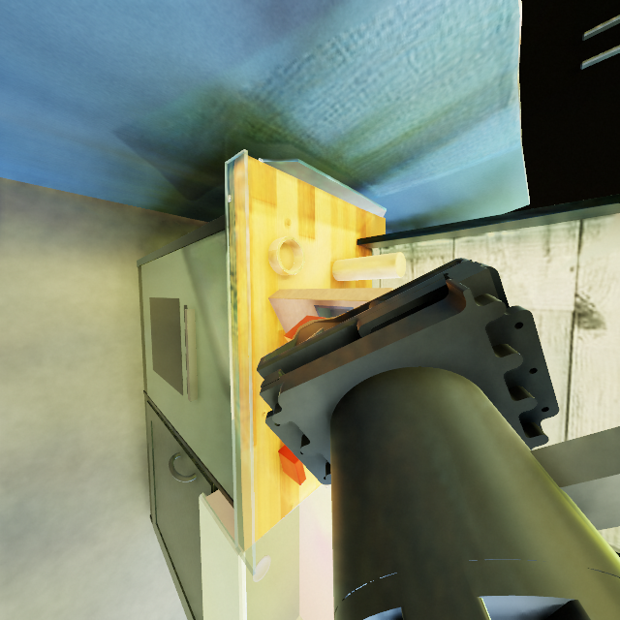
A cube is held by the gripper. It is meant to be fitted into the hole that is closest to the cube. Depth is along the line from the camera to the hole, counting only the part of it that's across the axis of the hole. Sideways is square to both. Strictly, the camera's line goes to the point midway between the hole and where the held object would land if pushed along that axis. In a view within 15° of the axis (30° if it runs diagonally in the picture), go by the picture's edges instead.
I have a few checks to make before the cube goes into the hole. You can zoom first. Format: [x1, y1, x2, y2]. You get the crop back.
[280, 270, 380, 370]
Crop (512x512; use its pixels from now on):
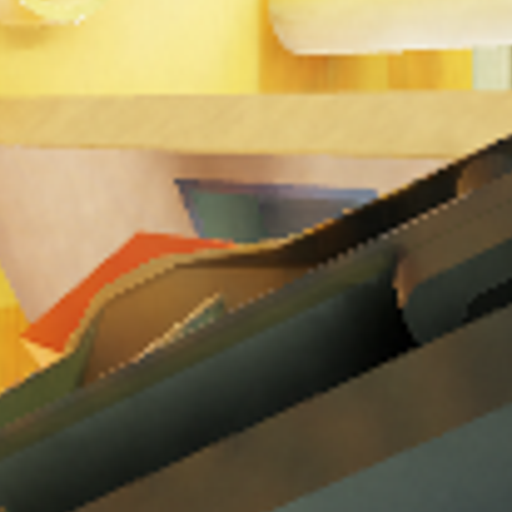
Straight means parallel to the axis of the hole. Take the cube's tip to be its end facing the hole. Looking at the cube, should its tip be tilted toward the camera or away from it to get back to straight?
away
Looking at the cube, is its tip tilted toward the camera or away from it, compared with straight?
toward
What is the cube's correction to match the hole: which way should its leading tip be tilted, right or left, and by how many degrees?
Left, 4 degrees
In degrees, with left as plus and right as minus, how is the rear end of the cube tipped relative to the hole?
+4°
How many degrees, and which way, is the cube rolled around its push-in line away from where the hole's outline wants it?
11° counterclockwise.
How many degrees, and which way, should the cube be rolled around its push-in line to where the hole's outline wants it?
11° clockwise.
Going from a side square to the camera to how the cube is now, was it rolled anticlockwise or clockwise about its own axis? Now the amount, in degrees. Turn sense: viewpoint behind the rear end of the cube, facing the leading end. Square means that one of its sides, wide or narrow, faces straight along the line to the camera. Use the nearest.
26° clockwise
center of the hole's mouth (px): [303, 280]
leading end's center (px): [230, 303]
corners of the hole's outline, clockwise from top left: [189, 190], [367, 201], [424, 374], [251, 345]
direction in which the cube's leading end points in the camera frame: [0.71, -0.61, 0.34]
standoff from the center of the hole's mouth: 1.15 cm
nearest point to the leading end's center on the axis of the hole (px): [265, 322]
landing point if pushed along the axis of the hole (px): [269, 262]
